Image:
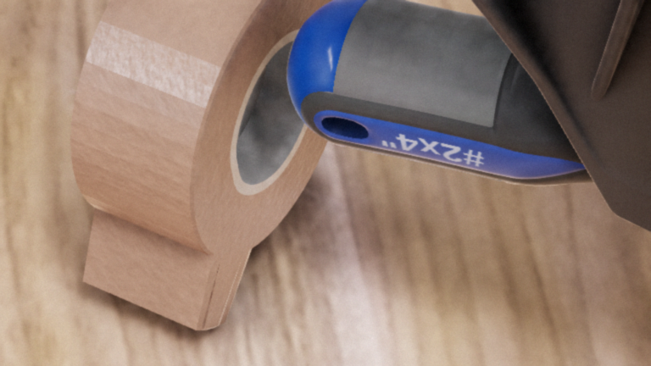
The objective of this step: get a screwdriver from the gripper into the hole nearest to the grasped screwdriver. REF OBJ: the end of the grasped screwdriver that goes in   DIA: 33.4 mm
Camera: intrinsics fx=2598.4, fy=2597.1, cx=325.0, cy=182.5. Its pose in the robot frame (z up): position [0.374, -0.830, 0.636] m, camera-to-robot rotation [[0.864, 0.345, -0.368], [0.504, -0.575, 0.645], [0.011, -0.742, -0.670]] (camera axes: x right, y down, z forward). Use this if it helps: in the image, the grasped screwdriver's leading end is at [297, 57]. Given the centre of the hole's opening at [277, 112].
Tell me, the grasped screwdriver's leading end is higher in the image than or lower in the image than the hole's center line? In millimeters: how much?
13.0 mm higher
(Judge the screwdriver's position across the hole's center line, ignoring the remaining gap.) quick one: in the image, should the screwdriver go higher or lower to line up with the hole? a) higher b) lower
b
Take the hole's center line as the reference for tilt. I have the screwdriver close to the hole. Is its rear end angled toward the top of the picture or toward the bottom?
Top
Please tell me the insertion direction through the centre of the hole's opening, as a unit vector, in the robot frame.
[-1.00, 0.00, 0.00]
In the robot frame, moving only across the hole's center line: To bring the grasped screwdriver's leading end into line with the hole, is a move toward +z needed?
No
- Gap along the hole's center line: 5.3 mm
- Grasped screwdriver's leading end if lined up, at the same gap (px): [297, 120]
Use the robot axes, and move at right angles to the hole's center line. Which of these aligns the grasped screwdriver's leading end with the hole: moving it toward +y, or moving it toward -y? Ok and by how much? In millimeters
0.1 mm -y
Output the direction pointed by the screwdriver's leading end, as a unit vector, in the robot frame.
[-0.99, -0.10, -0.10]
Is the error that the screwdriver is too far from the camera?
No
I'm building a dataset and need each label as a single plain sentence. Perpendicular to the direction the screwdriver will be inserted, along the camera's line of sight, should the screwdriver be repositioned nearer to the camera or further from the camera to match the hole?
It should be repositioned further from the camera.
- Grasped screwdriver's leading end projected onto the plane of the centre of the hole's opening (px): [277, 49]
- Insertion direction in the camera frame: [-0.86, -0.34, 0.37]
